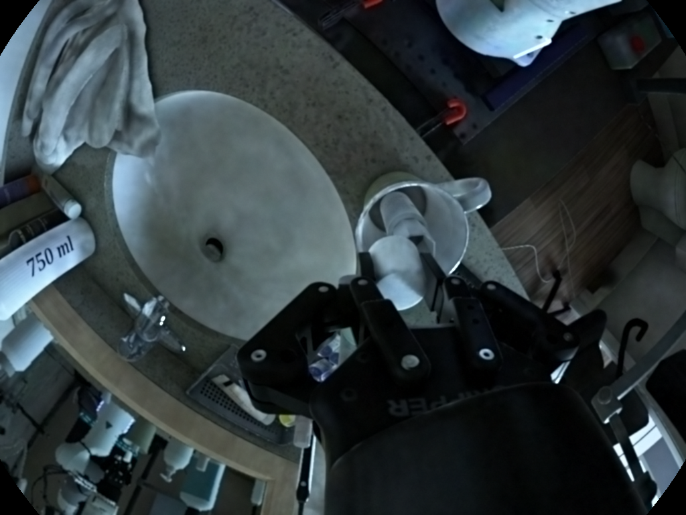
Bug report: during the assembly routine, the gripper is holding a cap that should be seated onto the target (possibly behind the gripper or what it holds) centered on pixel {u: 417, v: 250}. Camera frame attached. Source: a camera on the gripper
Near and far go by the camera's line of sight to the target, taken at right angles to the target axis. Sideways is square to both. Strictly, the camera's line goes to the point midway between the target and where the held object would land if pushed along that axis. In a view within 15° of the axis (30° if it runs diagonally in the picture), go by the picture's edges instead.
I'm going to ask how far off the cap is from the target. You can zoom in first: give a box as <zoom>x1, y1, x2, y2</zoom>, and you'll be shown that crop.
<zoom>310, 190, 450, 330</zoom>
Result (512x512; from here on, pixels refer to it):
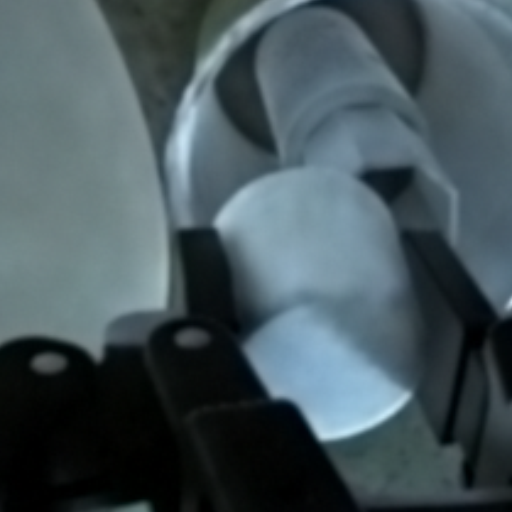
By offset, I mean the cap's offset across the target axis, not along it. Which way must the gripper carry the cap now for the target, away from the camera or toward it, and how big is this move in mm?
Away from the camera, 10.8 mm.
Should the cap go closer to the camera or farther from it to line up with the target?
Farther
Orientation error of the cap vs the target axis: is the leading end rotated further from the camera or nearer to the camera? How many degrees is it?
Nearer, 9°
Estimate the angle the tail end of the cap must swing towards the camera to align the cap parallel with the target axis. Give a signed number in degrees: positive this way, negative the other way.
9
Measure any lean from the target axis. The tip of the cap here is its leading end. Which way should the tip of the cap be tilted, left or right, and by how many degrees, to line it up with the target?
Left, 3 degrees
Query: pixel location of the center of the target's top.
(392, 223)
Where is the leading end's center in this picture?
(300, 243)
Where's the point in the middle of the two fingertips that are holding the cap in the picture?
(302, 277)
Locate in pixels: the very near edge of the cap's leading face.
(267, 170)
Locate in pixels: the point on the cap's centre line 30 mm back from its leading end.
(324, 354)
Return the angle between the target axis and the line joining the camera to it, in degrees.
28°
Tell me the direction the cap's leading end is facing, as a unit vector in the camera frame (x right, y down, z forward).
[0.02, -0.58, 0.81]
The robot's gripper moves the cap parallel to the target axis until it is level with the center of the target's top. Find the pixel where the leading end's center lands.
(291, 211)
